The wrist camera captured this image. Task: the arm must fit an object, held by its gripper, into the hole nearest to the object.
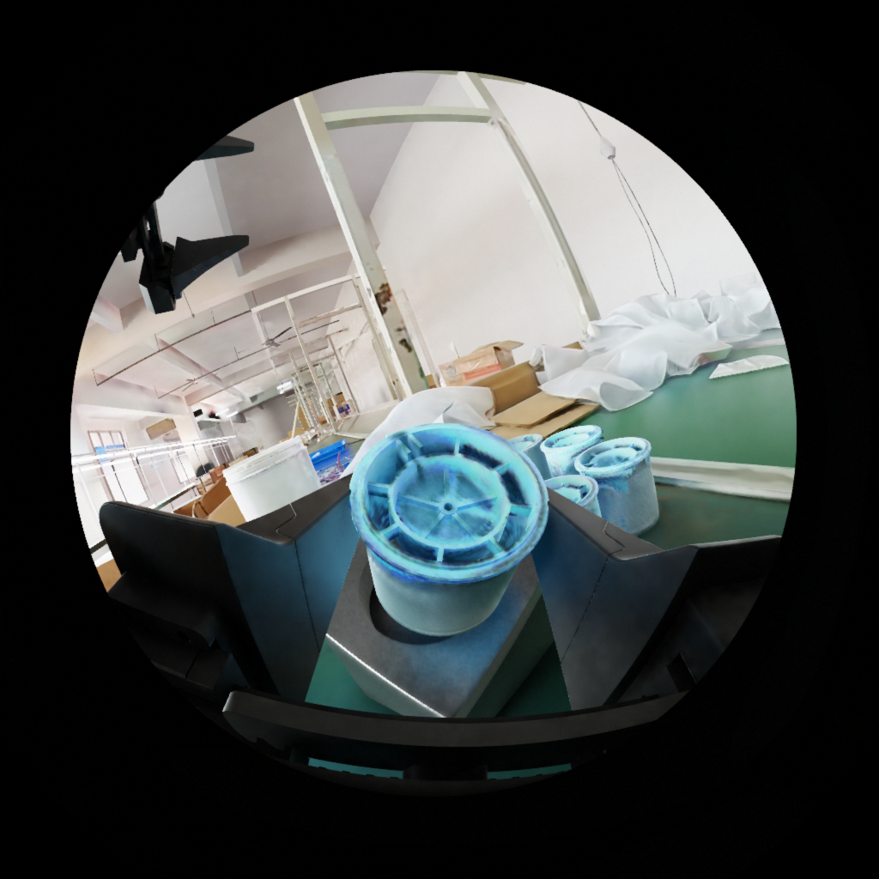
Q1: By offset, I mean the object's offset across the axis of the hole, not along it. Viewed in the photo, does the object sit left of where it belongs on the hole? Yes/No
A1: No
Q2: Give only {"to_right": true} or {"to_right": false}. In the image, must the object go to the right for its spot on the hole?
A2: {"to_right": false}
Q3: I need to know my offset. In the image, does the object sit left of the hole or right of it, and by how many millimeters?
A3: Right of it, 7.6 mm
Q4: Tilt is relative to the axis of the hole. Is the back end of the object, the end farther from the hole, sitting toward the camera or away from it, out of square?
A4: Toward the camera
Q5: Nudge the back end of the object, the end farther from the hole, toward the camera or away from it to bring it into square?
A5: Away from it
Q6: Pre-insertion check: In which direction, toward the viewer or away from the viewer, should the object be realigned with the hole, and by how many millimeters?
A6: Away from the viewer, 2.2 mm
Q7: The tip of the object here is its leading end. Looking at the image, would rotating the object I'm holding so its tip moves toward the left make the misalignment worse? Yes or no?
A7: Yes
